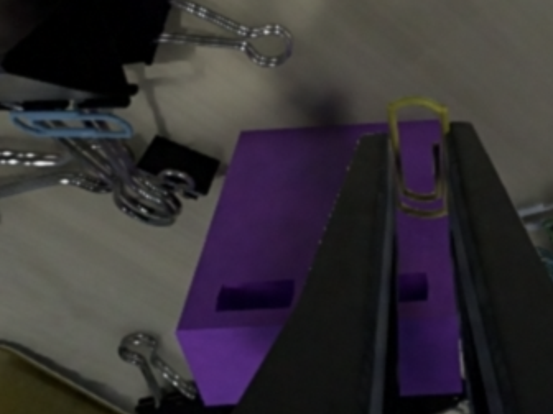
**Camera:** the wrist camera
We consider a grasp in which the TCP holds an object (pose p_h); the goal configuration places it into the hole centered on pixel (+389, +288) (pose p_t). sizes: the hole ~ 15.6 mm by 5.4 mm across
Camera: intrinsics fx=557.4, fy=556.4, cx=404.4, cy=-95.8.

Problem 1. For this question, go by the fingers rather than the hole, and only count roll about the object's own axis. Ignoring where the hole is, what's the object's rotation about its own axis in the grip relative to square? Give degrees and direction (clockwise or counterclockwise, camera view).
10° clockwise
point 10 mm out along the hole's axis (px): (385, 256)
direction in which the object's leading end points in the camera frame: [0.06, 0.79, 0.62]

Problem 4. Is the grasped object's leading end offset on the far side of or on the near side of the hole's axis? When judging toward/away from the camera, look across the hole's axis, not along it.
far side

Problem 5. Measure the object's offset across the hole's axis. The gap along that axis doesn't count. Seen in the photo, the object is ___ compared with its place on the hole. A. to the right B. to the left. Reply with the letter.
A

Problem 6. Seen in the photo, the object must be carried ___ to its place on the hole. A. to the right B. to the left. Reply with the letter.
B
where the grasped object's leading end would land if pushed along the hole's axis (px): (425, 254)
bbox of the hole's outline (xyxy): [349, 272, 429, 304]

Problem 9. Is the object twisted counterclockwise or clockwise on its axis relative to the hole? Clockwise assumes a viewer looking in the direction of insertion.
clockwise
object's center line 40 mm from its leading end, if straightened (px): (409, 58)
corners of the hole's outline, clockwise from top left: (351, 276), (428, 272), (429, 300), (349, 304)

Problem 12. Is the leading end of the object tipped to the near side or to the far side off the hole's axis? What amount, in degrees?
far side, 13°
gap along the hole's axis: 12.4 mm
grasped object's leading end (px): (422, 215)
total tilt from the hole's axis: 13°
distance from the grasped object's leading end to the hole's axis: 9.8 mm
